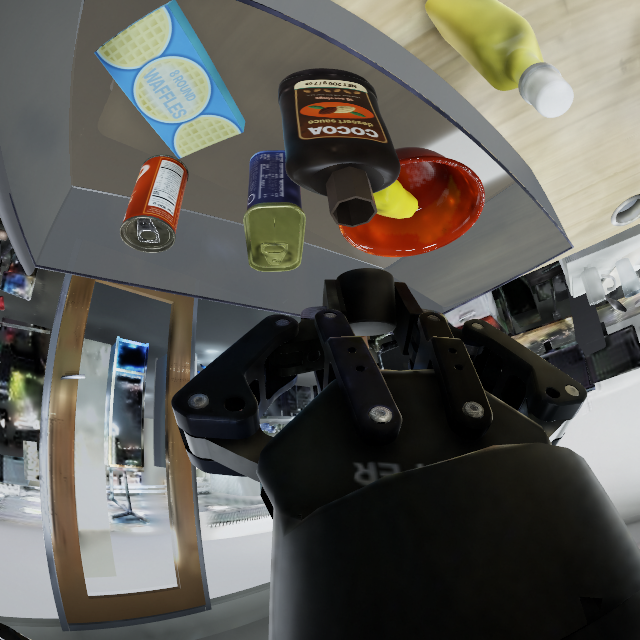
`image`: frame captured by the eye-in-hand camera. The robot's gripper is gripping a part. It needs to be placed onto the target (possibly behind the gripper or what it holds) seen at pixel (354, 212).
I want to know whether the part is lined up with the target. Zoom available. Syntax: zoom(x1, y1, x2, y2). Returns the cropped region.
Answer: zoom(250, 160, 460, 370)
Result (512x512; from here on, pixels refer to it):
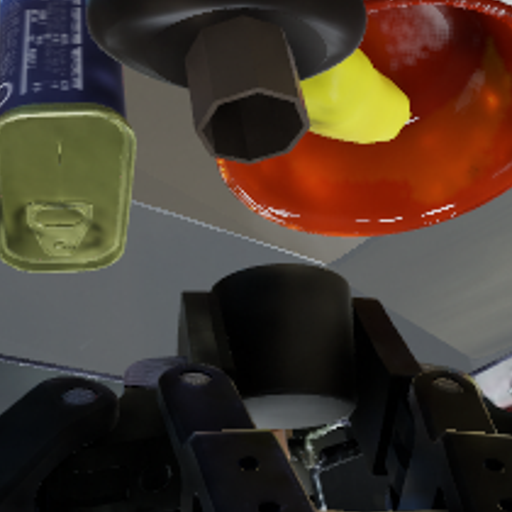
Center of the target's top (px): (253, 128)
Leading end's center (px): (279, 292)
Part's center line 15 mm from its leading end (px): (282, 359)
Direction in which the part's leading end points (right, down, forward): [0.01, -0.96, 0.28]
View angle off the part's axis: 67°
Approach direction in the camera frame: [-0.09, -0.92, 0.39]
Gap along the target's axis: 32 mm
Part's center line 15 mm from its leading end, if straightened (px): (290, 356)
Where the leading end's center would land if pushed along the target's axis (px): (258, 172)
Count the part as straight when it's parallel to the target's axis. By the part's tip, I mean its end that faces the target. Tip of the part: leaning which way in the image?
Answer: Right
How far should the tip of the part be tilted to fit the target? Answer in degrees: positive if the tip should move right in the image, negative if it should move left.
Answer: -7°
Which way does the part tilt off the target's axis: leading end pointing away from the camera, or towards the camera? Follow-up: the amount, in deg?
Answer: 5° towards
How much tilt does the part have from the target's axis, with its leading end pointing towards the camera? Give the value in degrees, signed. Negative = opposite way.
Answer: 5
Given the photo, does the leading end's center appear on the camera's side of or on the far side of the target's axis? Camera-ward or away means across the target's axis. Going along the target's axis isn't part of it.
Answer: Far side
